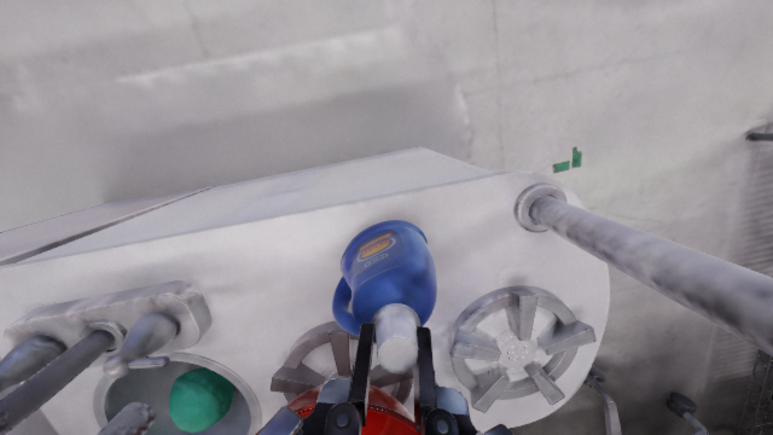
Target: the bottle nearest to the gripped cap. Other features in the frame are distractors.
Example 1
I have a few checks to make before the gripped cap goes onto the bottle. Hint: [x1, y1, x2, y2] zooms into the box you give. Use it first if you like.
[330, 250, 460, 380]
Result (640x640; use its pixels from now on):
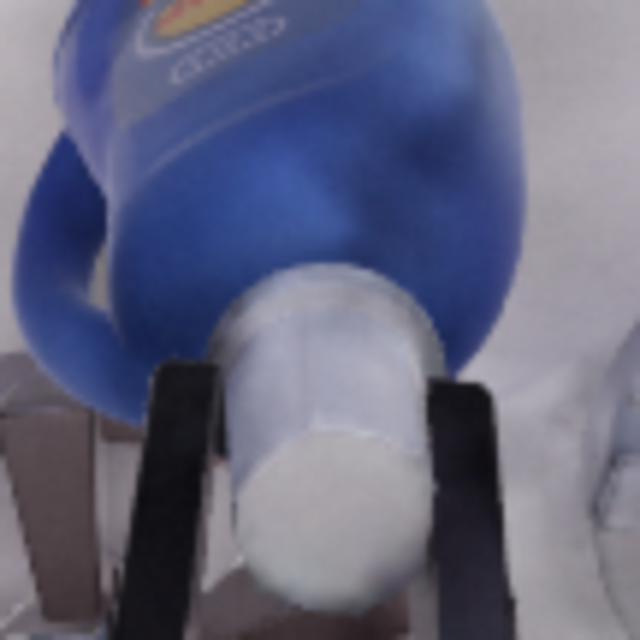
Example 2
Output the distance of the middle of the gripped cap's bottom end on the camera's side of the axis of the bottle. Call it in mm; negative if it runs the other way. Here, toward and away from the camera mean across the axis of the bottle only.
-0.3
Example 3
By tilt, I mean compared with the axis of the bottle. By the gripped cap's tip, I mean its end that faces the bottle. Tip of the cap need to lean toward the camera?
Yes
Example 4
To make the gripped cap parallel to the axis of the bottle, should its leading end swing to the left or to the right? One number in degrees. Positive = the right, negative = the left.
-1
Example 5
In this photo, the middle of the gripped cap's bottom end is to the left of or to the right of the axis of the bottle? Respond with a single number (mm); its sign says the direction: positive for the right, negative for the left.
-0.2
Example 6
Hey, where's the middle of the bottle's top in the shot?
[322, 353]
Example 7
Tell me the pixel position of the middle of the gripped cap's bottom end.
[323, 373]
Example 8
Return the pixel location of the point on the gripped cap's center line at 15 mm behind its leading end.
[331, 462]
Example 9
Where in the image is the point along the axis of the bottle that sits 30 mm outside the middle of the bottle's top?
[353, 575]
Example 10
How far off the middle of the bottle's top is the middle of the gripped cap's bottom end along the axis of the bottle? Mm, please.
2.8 mm
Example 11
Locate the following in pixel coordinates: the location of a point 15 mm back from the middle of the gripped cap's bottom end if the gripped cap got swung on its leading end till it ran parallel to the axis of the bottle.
[337, 476]
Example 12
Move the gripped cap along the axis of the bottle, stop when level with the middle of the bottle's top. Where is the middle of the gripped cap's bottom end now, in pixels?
[321, 356]
